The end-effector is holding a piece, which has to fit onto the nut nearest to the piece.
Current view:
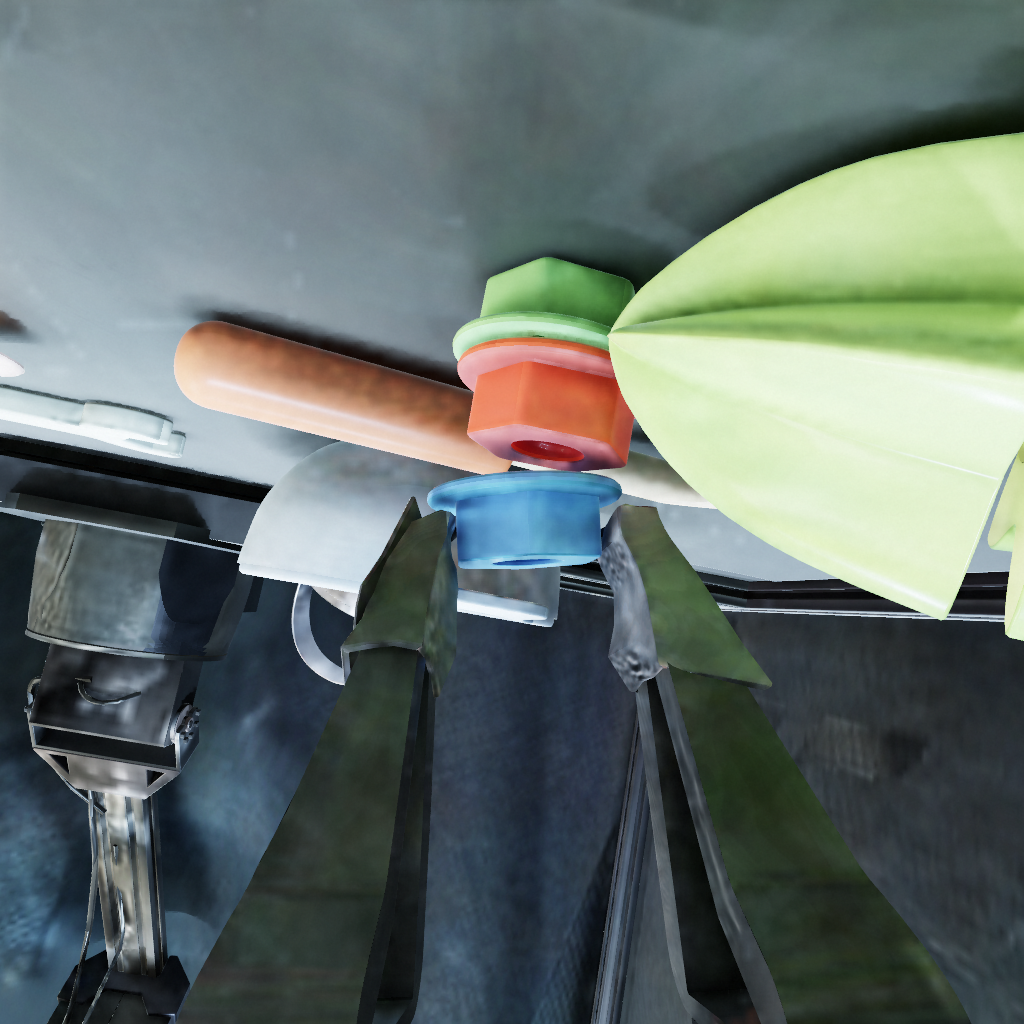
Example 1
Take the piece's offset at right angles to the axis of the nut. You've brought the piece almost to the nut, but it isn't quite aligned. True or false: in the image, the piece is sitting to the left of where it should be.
True

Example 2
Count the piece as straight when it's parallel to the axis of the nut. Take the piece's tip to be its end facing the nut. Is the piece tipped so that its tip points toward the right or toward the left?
Its tip points toward the left.

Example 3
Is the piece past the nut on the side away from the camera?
Yes

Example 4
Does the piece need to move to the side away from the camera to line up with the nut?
No
